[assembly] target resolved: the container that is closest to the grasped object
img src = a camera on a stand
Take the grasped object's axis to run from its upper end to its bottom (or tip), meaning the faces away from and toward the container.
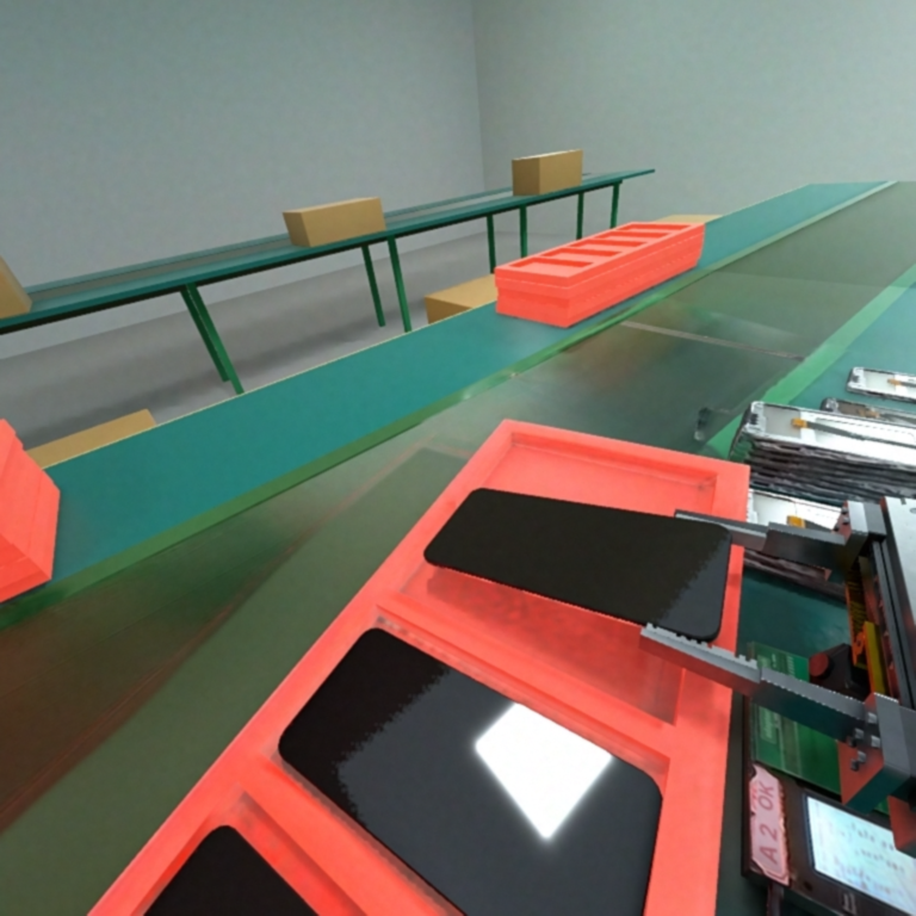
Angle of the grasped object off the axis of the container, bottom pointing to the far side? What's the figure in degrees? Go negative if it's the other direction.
-2.7
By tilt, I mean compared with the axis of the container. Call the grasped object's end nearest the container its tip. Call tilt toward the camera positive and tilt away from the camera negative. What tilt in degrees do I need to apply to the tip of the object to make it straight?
-2.7°
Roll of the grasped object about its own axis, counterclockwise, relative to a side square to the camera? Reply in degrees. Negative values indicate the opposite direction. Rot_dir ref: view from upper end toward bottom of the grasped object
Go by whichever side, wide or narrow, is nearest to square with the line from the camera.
-27.3
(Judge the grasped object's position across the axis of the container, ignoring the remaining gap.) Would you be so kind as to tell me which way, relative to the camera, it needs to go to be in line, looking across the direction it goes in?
Toward the camera
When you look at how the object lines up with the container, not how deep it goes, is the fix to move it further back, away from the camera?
No
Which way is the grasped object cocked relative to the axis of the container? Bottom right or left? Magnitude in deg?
Right, 8.7 degrees
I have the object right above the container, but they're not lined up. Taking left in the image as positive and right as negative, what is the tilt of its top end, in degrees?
8.7°
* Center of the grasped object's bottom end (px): (563, 550)
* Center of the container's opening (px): (537, 583)
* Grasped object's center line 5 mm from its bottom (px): (562, 544)
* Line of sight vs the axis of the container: 37.5 degrees
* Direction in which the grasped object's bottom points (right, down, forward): [0.25, 0.83, 0.50]
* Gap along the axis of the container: 20 mm
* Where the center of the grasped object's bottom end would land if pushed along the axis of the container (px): (562, 571)
